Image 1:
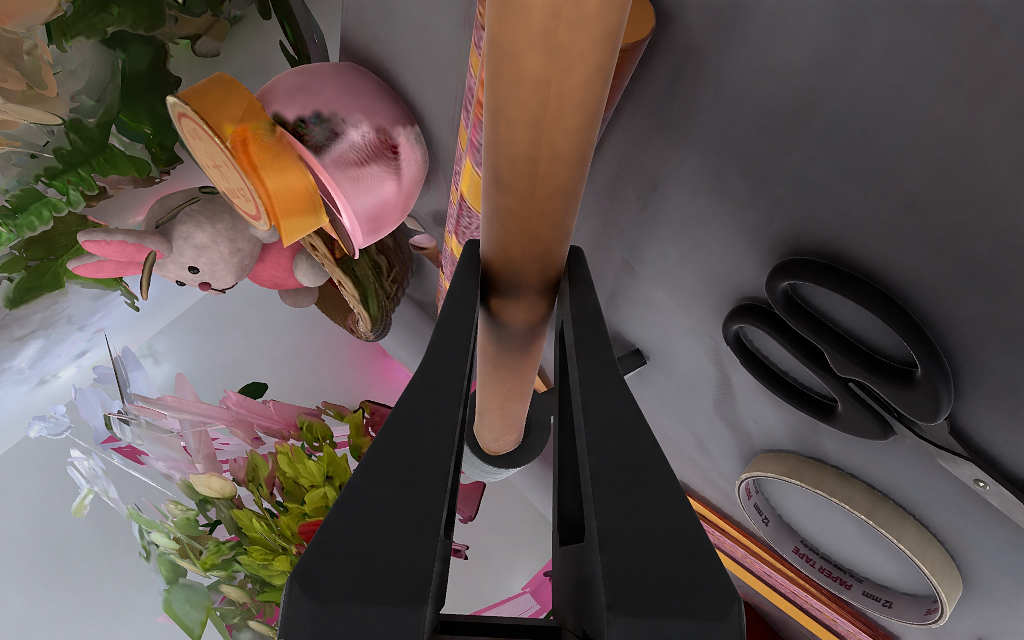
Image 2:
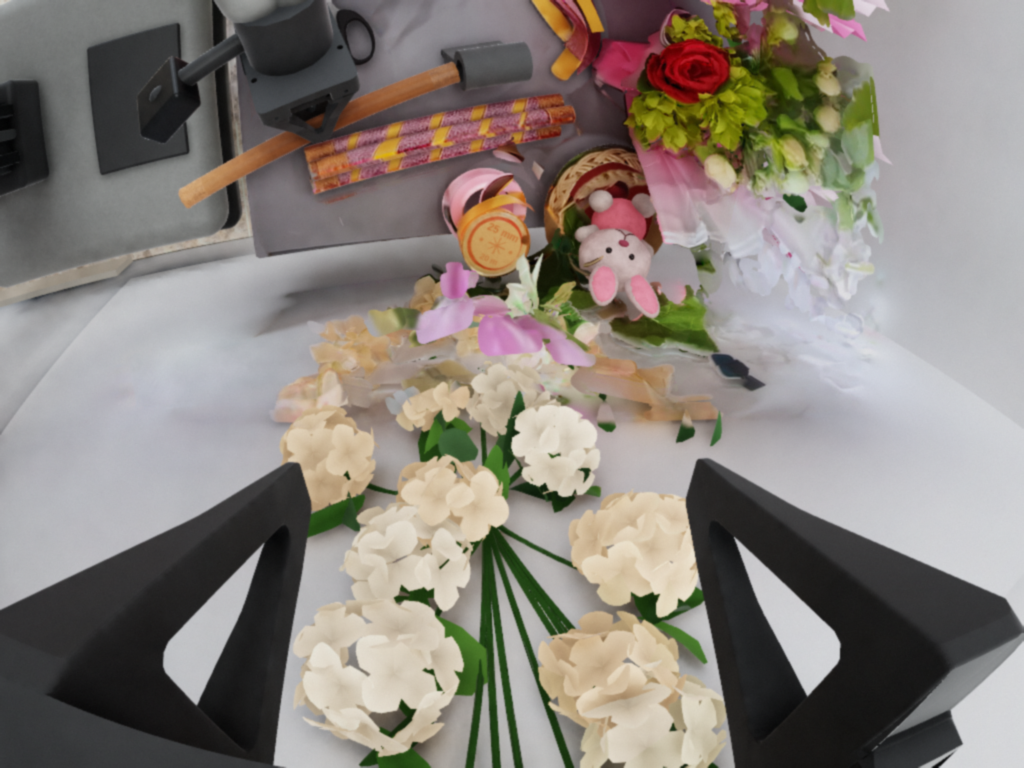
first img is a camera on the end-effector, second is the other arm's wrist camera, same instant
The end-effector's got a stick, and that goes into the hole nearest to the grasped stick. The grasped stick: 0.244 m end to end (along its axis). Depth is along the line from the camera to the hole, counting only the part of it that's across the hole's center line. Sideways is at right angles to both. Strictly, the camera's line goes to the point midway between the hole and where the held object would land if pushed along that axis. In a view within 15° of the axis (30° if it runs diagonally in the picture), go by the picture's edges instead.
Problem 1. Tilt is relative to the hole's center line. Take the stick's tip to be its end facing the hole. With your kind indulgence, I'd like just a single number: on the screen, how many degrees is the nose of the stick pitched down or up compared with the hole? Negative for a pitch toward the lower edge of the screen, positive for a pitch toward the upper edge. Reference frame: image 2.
+9.2°

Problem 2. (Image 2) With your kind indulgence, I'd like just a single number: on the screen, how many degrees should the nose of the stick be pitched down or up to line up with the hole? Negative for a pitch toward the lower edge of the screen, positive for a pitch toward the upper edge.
-9.2°

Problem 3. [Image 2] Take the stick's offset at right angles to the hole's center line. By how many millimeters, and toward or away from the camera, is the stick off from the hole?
5 mm toward the camera.
